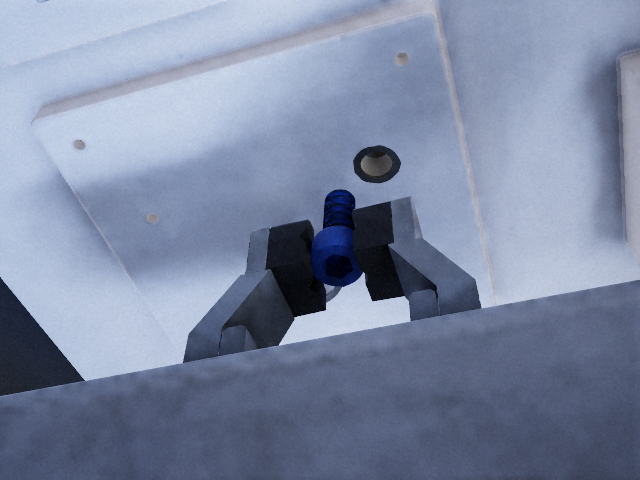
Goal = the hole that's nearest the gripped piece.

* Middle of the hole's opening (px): (376, 165)
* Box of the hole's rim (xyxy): [360, 151, 392, 178]
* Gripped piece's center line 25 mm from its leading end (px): (335, 258)
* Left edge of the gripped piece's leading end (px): (324, 201)
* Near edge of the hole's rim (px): (376, 151)
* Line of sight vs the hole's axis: 35°
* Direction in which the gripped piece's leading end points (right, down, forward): [0.07, -0.60, 0.80]
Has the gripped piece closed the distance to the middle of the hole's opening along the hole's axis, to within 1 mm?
No
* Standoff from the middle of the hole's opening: 11.6 mm
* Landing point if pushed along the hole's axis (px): (340, 176)
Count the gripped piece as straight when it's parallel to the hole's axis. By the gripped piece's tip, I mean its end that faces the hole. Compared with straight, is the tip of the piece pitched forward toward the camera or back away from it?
The tip is pitched back away from the camera.
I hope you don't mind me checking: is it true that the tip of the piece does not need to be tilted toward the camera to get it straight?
No
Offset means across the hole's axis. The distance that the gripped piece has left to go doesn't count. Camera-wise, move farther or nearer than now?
Nearer
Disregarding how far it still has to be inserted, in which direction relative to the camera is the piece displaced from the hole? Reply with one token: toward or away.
away
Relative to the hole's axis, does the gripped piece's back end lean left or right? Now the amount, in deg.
Left, 2°
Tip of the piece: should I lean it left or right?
Left.
